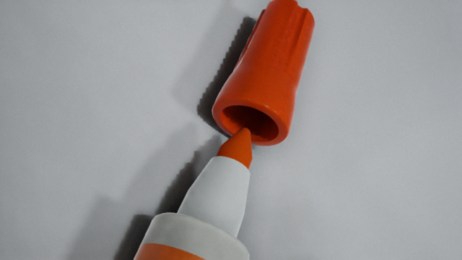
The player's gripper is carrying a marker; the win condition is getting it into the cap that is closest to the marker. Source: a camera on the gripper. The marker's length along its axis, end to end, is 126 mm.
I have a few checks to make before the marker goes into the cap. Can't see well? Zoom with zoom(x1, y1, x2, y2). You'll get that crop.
zoom(110, 0, 340, 230)
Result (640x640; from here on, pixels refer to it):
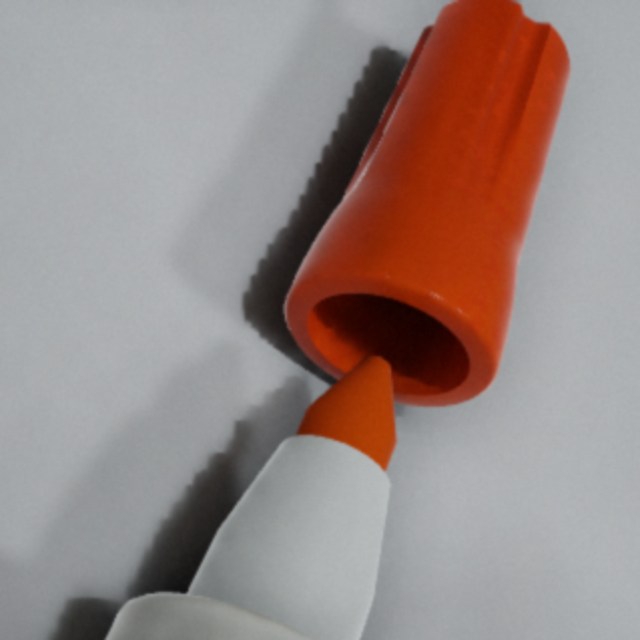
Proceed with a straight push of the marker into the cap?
Yes. It's lined up and straight, so slide it straight in.
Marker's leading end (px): [380, 356]
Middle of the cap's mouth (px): [387, 346]
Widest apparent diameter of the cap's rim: 169 px
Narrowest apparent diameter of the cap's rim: 88 px
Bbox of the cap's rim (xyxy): [307, 293, 468, 395]
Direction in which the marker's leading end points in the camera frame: [0.34, -0.80, 0.50]
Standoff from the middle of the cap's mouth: 1.9 mm
